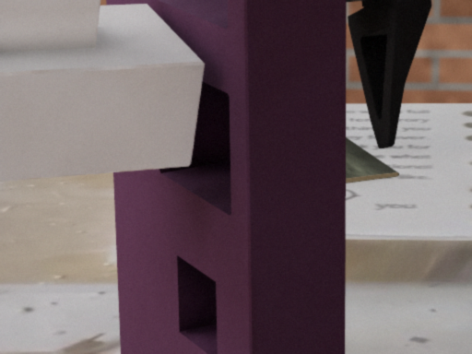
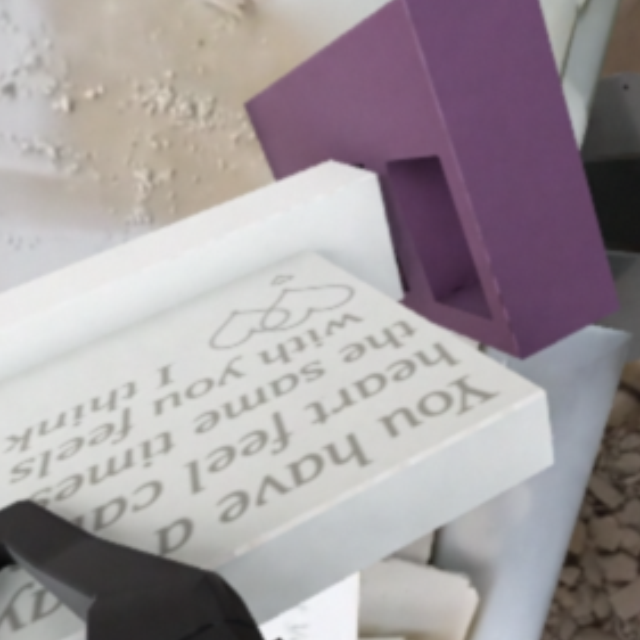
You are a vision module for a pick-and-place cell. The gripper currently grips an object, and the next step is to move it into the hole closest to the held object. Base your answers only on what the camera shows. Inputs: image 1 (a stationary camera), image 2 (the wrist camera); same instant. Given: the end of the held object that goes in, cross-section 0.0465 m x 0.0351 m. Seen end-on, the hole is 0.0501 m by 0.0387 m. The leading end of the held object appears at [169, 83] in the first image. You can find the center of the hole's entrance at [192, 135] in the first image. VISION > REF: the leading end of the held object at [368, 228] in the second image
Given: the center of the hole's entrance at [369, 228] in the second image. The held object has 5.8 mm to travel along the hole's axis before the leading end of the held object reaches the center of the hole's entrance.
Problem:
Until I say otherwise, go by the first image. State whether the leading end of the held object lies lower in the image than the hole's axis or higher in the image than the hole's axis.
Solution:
higher
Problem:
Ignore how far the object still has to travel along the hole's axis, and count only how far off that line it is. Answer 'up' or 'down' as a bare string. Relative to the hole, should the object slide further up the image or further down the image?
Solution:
down
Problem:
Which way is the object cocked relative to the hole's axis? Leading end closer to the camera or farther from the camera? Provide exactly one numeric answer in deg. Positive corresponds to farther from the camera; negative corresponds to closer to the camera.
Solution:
-2
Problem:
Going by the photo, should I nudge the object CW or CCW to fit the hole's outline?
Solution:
Nudge it 11° CCW.
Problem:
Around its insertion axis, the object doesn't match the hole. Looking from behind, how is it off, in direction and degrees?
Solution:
Clockwise by 11°
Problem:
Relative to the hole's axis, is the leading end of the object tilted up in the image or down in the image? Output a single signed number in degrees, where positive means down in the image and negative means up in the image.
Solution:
5
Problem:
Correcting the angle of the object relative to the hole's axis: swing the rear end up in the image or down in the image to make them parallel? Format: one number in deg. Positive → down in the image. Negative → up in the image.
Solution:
5
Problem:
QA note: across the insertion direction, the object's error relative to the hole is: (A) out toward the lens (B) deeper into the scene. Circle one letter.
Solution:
A
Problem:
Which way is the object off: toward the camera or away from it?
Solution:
Toward the camera, 2 mm.
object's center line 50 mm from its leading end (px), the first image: [16, 92]
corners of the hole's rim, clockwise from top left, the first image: [156, 58], [229, 94], [231, 216], [159, 172]
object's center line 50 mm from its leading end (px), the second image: [242, 282]
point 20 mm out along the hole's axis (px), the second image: [323, 250]
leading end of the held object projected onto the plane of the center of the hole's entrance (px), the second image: [382, 221]
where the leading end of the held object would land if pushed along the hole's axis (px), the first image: [186, 80]
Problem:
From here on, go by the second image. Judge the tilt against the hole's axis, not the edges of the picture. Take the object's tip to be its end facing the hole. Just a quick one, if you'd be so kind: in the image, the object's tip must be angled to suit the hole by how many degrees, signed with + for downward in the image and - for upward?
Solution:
-2°
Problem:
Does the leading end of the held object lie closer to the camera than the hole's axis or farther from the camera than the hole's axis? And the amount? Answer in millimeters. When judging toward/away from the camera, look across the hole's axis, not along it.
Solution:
closer, 17 mm
